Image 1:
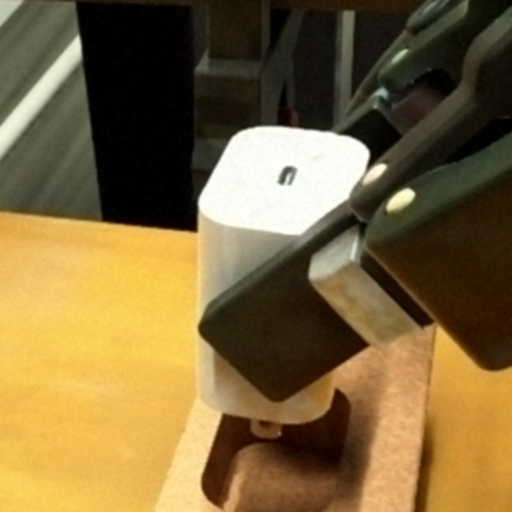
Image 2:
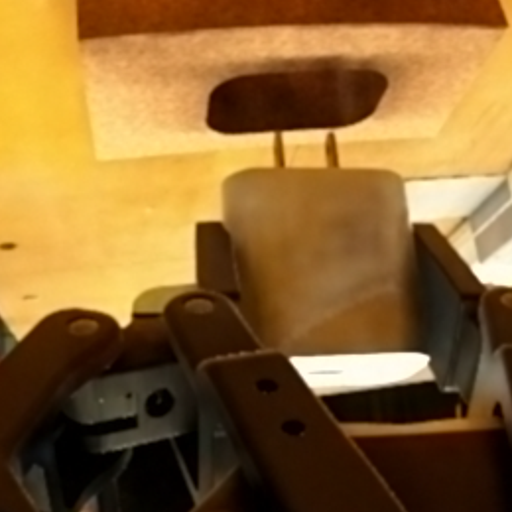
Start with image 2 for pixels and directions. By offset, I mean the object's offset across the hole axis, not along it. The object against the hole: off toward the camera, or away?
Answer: away
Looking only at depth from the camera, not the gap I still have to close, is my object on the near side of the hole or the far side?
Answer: It's on the far side.
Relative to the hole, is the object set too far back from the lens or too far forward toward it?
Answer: Too far back from the lens, 2 mm.
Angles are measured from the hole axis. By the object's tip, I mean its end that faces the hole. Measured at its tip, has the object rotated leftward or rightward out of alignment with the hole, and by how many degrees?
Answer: Rightward, 4°
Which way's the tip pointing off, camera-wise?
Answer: Away from the camera.
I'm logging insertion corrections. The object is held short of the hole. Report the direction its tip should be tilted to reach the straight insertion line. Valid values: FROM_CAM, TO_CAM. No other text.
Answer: TO_CAM
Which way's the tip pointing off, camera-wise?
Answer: Away from the camera.
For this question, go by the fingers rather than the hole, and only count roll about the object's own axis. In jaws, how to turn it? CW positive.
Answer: -2°
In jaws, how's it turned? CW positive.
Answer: +2°
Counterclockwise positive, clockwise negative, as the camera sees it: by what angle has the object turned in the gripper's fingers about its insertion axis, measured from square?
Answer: -2°
